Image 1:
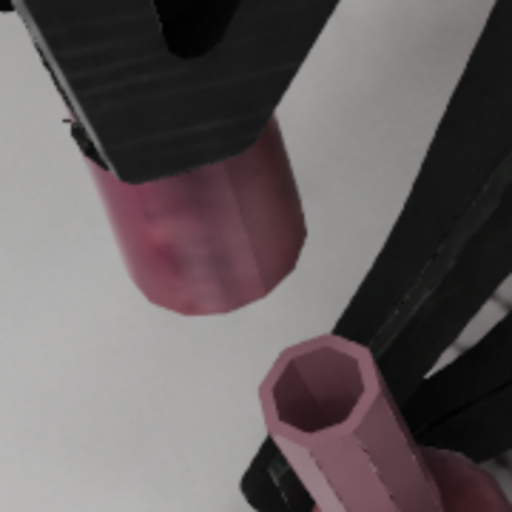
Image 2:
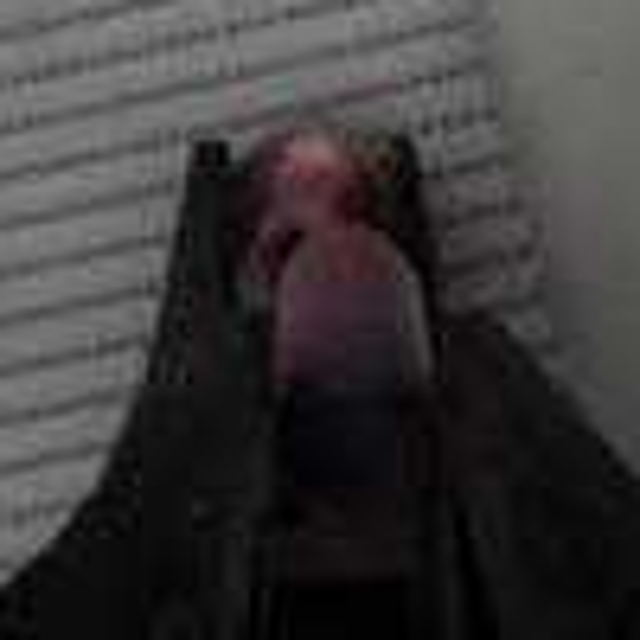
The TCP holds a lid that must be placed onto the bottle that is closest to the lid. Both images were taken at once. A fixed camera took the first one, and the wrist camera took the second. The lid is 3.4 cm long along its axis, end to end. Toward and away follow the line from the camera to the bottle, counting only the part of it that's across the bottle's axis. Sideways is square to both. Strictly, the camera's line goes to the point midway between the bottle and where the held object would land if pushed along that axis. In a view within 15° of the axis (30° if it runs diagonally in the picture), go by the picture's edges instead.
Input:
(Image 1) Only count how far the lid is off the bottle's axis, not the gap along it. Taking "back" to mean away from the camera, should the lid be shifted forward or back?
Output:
forward

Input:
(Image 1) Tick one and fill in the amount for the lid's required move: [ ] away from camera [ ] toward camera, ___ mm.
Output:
Toward camera, 7.2 mm

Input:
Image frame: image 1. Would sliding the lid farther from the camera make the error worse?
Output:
Yes

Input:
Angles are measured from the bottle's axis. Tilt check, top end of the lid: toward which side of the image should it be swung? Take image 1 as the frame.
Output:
Left

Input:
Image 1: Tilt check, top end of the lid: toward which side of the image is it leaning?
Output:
Right

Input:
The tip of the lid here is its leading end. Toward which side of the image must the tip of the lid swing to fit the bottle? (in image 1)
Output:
Right

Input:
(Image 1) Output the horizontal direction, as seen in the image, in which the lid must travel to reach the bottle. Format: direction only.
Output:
right

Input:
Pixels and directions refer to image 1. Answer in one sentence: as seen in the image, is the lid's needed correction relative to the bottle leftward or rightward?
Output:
Its needed correction is rightward.
